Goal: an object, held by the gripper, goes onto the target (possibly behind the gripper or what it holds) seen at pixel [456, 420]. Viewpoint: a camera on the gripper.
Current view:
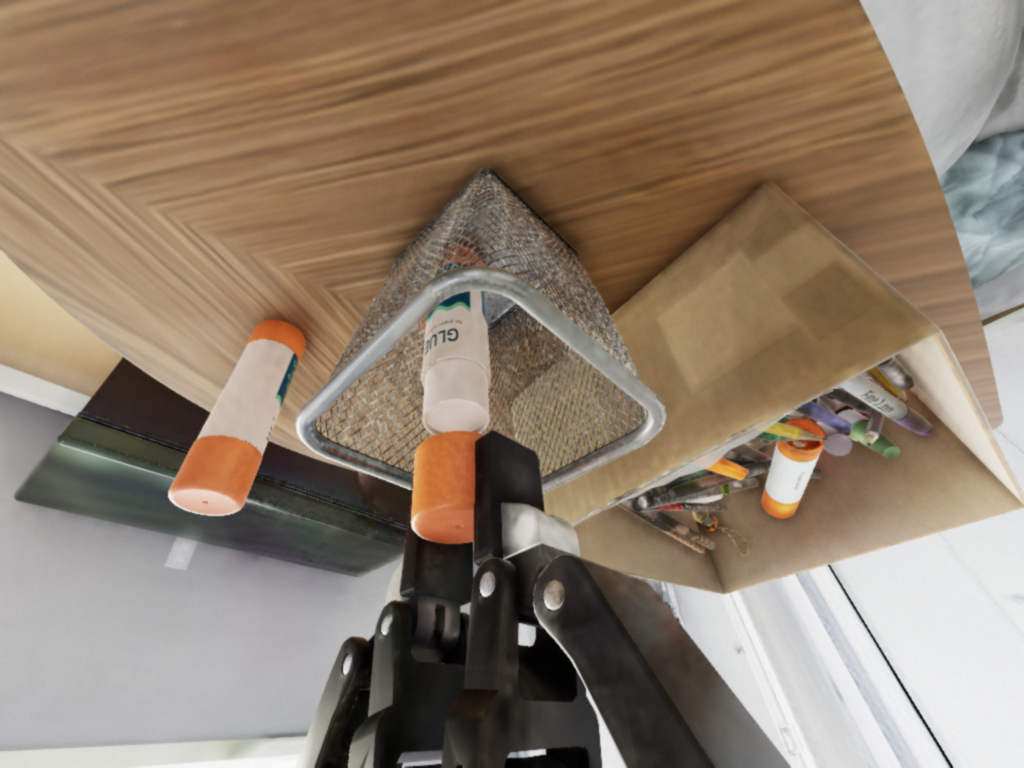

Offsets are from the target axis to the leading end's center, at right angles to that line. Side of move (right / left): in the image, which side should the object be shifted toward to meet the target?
Left

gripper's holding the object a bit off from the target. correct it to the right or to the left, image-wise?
to the left

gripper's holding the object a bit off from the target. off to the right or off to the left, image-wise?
to the right

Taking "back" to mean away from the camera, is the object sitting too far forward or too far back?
too far forward

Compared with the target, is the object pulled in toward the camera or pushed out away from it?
Pulled in
